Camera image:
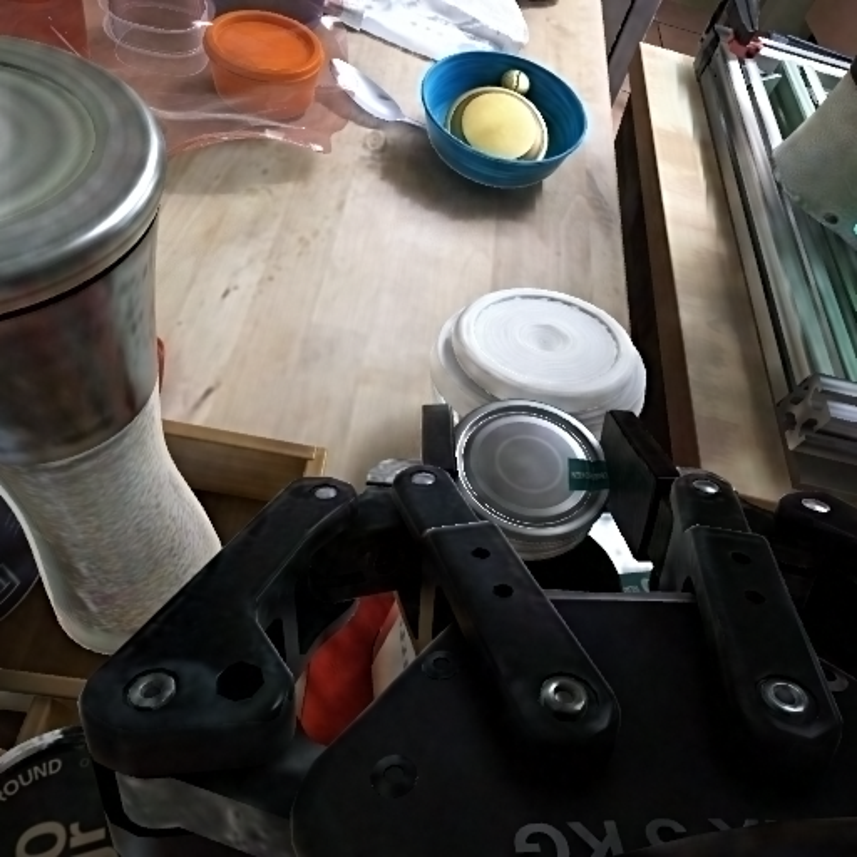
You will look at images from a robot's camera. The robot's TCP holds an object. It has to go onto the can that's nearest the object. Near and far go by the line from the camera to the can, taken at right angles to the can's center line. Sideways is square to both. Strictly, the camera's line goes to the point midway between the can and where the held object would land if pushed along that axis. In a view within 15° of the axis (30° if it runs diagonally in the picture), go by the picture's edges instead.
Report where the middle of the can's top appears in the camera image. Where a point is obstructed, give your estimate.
(555, 584)
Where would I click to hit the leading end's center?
(518, 489)
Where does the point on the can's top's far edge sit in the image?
(592, 536)
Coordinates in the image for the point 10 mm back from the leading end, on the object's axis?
(526, 469)
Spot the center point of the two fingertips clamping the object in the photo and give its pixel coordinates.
(522, 440)
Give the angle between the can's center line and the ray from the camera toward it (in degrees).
30
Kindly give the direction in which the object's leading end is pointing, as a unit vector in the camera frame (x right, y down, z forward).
[-0.10, 0.60, 0.80]
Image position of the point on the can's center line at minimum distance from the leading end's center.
(564, 576)
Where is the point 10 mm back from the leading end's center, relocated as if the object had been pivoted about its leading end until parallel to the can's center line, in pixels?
(530, 471)
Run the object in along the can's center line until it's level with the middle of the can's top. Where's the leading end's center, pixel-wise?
(511, 499)
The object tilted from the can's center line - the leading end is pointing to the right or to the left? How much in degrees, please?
7° right
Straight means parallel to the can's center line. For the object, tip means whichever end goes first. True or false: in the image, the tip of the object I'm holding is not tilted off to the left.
True
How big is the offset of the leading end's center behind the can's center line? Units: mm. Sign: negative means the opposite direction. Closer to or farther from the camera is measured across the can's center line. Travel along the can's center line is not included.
11
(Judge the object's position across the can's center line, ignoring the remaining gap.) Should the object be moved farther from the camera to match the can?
No
